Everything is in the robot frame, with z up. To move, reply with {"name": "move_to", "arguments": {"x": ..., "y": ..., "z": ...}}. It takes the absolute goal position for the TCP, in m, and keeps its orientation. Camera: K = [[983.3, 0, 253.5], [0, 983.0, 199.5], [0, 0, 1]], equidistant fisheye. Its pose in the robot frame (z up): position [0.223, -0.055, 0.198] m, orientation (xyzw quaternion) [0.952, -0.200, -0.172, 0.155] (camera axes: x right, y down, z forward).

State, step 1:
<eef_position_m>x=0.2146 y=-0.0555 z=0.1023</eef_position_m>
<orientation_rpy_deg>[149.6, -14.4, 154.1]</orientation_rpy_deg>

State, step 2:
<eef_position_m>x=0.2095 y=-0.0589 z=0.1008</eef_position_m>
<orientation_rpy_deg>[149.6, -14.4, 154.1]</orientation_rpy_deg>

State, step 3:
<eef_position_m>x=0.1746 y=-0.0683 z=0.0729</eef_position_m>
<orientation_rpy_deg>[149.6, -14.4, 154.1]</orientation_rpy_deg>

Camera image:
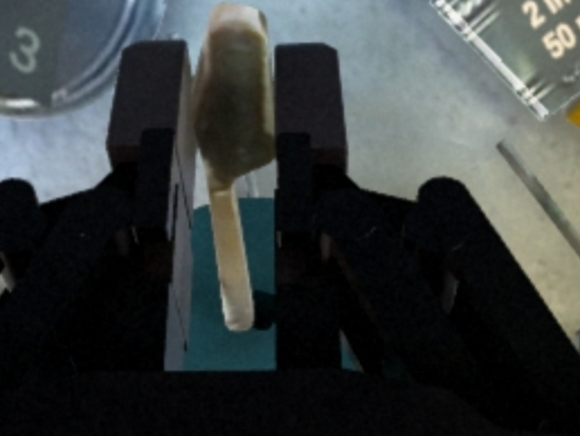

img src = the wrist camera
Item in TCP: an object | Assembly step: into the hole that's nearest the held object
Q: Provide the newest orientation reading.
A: [149.6, -14.4, 154.1]
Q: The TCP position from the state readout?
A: x=0.1746 y=-0.0683 z=0.0729
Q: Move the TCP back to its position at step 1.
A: {"name": "move_to", "arguments": {"x": 0.2146, "y": -0.0555, "z": 0.1023}}
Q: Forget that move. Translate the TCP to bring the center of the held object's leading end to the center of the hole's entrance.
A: {"name": "move_to", "arguments": {"x": 0.1769, "y": -0.0685, "z": 0.0699}}
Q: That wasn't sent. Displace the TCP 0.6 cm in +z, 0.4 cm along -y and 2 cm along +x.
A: {"name": "move_to", "arguments": {"x": 0.1946, "y": -0.0723, "z": 0.0789}}
